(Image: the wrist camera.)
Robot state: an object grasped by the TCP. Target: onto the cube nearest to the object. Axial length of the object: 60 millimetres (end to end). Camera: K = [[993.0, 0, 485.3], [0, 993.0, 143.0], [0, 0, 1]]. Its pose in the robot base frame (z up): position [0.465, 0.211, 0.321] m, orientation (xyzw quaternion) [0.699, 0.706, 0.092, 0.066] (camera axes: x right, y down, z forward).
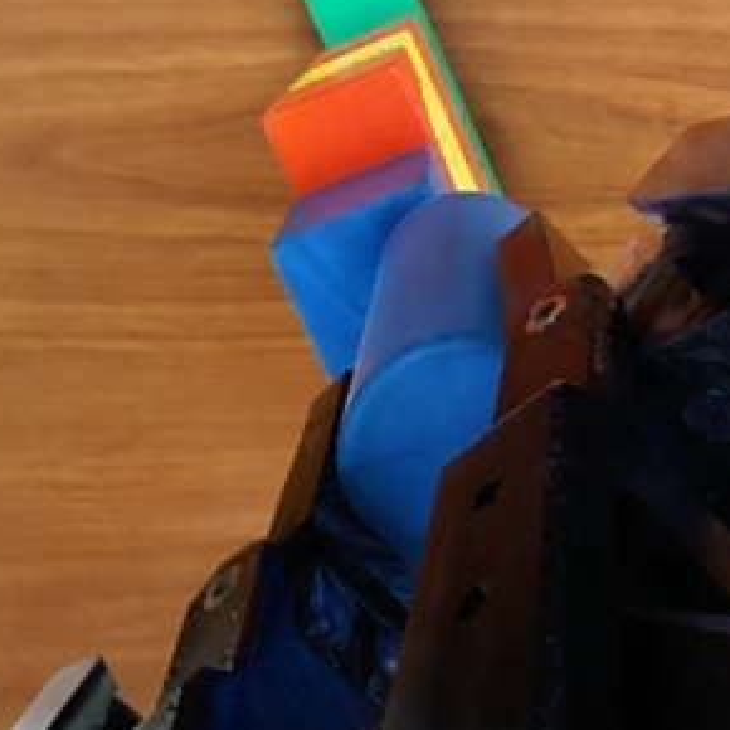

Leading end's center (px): (467, 275)
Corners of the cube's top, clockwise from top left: (262, 249), (427, 181), (494, 334), (335, 397)
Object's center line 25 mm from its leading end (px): (467, 334)
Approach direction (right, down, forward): [-0.04, -0.22, 0.97]
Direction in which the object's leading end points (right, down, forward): [-0.02, -0.21, 0.98]
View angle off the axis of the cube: 22°
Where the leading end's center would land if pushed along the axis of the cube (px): (467, 274)
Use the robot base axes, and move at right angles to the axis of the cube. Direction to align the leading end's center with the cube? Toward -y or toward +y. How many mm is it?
-y, 14.8 mm
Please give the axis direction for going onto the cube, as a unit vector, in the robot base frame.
[0.00, 0.00, -1.00]
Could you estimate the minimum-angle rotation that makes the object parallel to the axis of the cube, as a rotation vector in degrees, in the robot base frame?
[-1, 1, 0]
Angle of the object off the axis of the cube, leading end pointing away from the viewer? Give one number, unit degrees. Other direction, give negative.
1
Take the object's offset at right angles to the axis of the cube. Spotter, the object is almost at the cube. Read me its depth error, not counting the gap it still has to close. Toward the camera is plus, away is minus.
+4.2 mm
